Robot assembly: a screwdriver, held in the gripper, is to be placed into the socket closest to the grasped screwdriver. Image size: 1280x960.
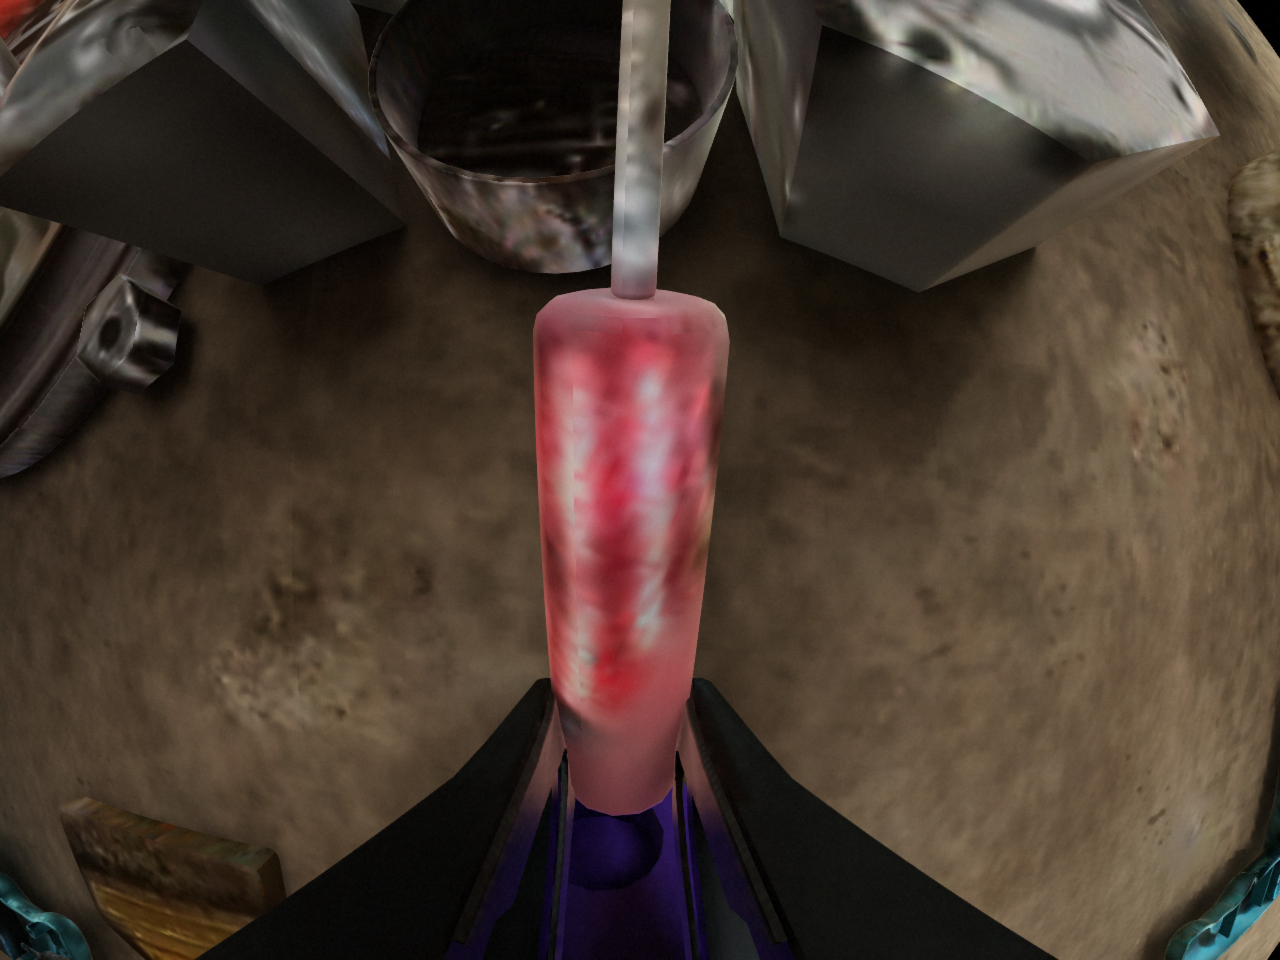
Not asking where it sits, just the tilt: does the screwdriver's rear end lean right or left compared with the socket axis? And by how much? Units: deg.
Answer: left, 1.0°

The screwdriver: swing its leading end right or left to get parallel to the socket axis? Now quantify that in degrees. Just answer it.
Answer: left, 1.0°

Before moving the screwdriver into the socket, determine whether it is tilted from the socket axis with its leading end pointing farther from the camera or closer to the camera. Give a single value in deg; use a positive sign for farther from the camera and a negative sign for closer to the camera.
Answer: 0.8

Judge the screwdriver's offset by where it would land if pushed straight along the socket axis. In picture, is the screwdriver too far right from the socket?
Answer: Yes

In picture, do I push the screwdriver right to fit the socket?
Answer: No

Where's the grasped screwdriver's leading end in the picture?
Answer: [619, 773]

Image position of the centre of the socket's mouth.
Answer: [600, 836]

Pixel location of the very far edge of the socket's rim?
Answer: [603, 786]

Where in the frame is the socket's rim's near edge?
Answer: [598, 891]

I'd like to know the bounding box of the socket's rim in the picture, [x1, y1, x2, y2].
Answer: [537, 787, 663, 889]

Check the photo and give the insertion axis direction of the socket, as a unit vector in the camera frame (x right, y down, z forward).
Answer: [-0.06, 0.89, 0.44]

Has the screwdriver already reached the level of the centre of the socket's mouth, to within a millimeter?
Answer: no

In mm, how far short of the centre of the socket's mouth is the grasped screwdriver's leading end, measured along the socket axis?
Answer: 20.6 mm

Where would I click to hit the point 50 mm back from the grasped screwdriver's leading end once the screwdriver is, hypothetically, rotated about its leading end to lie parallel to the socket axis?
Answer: [631, 552]

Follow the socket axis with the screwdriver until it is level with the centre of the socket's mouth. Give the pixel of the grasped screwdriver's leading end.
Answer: [616, 827]

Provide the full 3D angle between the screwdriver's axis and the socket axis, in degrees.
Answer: 1.2°
